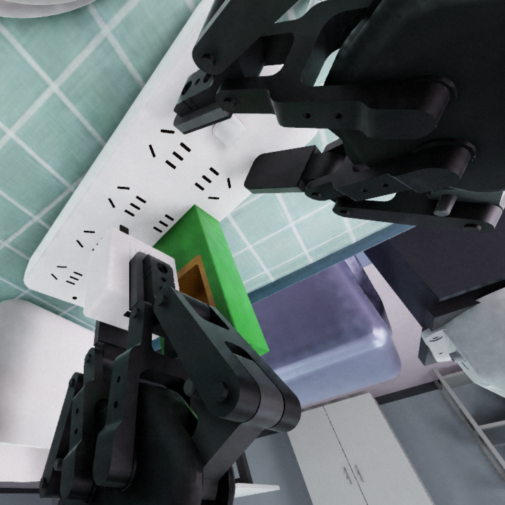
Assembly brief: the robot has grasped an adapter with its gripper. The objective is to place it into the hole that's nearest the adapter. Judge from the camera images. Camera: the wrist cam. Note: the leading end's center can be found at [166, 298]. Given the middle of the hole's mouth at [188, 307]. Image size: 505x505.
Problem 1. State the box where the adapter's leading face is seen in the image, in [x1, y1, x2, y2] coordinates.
[150, 258, 185, 341]
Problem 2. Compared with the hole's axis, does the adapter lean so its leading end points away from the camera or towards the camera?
Towards
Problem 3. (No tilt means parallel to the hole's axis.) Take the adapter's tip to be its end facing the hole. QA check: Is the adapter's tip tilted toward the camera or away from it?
The tip is tilted 5° toward the camera.
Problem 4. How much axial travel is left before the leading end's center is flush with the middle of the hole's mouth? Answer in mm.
4.4 mm
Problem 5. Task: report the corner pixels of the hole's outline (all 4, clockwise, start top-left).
[165, 289], [197, 262], [217, 331], [177, 356]
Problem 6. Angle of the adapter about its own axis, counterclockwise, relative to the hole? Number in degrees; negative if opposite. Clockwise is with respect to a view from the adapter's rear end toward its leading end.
0
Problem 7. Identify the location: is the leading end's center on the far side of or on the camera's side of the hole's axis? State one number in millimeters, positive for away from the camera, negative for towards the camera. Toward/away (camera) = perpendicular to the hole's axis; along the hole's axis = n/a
+17.7
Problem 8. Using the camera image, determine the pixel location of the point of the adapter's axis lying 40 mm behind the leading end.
[108, 273]
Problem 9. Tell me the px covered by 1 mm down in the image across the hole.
1.7
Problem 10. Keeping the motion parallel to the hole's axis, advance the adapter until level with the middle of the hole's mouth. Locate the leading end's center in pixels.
[171, 300]
